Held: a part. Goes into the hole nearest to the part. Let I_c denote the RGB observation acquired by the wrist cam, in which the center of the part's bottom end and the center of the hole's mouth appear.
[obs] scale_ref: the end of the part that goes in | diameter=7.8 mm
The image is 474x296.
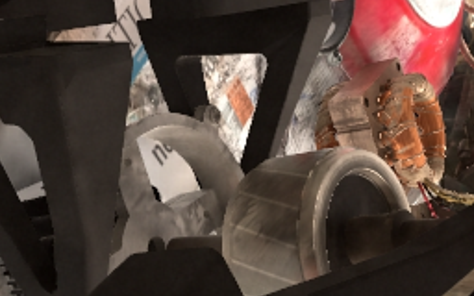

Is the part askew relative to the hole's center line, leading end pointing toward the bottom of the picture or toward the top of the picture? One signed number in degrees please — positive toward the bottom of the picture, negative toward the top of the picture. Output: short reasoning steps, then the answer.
Leading end at x=176, y=250
50 mm back along its center line: x=308, y=243
If it were straight, that would be at x=324, y=241
The difference has a component of 1.7 px toward the bottom of the picture
At about 3.94 px/mm, that's 1.7 / 3.94 = 0.4 mm
Its back end leans asin(0.4 / 50) = 0° that way
=> 0
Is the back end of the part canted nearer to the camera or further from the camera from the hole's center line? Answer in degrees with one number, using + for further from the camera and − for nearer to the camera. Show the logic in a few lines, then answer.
Leading end at x=176, y=250
50 mm back along its center line: x=308, y=243
If it were straight, that would be at x=324, y=241
The difference has a component of 14.2 px nearer to the camera
At about 1.85 px/mm, that's 14.2 / 1.85 = 7.7 mm
Its back end leans asin(7.7 / 50) = 9° that way, so its leading end points further from the camera
=> -9
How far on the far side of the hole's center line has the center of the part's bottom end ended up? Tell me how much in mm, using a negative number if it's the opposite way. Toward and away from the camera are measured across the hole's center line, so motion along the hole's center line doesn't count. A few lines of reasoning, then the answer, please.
Leading end at x=176, y=250, hole at x=156, y=249
Gap along the axis ≈ 4.4 mm
Pushed straight in, it lands at x=165, y=250
Its miss has a component of 8.1 px further from the camera
Scale that way ≈ 2.18 px/mm
Offset = 8.1 / 2.18 = 3.7 mm
=> +3.7
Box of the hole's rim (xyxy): [147, 236, 165, 263]
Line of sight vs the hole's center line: 49°
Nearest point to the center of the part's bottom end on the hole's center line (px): x=168, y=249
